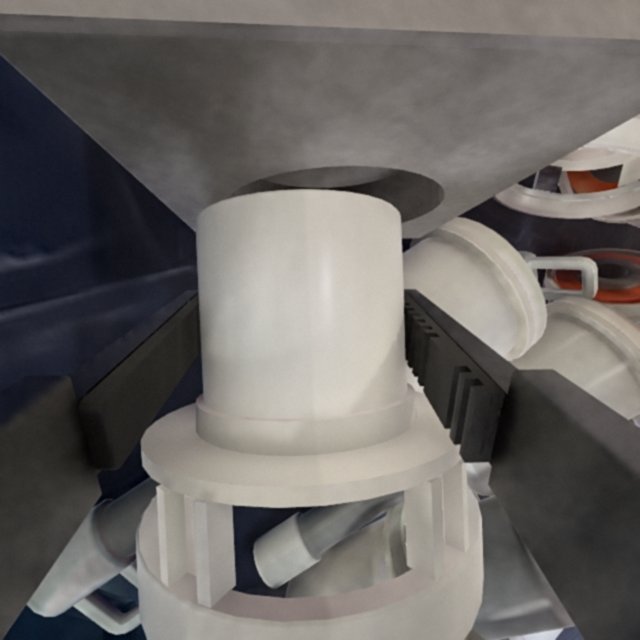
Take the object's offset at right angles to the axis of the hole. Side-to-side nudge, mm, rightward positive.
9.2 mm
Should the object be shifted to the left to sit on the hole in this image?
No
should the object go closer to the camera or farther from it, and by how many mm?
farther from the camera, 4.2 mm
